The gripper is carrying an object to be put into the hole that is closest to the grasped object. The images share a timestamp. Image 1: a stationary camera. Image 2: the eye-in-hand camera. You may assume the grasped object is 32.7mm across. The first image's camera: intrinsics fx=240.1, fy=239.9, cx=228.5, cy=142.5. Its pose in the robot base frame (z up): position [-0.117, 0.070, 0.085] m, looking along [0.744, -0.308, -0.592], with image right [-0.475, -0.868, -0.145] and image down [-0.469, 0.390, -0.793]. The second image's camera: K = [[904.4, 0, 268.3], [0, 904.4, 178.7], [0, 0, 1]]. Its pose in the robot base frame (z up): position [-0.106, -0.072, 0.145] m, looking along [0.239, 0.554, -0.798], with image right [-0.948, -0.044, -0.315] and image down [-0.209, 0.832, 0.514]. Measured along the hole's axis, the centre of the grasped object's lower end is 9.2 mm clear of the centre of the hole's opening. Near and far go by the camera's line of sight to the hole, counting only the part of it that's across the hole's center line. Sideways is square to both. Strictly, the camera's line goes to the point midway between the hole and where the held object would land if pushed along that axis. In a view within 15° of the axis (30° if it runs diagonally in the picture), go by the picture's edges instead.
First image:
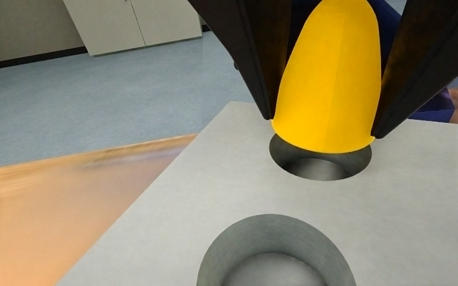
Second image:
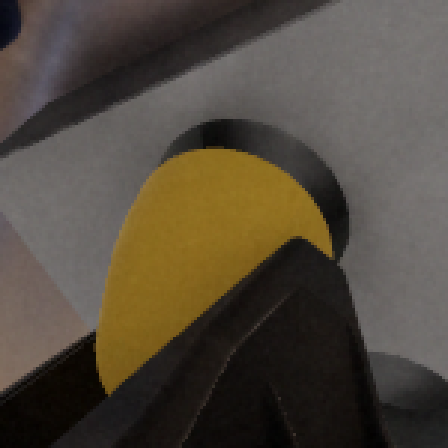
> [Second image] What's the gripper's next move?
Tilt the object's rear end 5° away from the camera, pivoting on its leading end. Then guide it straight in.

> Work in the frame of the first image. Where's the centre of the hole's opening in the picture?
[317, 146]

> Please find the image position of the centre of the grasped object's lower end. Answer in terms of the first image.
[320, 124]

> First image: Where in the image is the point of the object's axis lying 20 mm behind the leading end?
[331, 64]

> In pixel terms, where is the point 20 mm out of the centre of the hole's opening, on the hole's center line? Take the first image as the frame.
[322, 95]

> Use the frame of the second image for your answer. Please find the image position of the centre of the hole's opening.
[250, 210]

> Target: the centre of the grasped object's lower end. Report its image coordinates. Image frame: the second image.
[232, 240]

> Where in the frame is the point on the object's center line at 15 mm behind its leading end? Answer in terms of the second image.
[198, 293]

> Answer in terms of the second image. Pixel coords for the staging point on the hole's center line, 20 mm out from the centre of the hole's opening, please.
[205, 283]

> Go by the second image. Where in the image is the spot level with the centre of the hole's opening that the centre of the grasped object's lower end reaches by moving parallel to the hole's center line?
[251, 208]

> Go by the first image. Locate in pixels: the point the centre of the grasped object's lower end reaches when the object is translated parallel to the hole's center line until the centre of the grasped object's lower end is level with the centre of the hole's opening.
[318, 145]

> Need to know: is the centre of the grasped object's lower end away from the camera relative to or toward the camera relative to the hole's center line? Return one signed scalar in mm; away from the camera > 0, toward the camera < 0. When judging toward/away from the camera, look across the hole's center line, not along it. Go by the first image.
0

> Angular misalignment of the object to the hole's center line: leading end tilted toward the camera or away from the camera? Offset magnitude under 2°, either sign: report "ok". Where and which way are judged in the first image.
toward

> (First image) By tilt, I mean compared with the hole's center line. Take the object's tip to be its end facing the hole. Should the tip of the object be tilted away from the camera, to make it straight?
Yes

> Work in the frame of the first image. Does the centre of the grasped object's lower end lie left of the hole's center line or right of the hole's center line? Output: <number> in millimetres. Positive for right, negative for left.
0
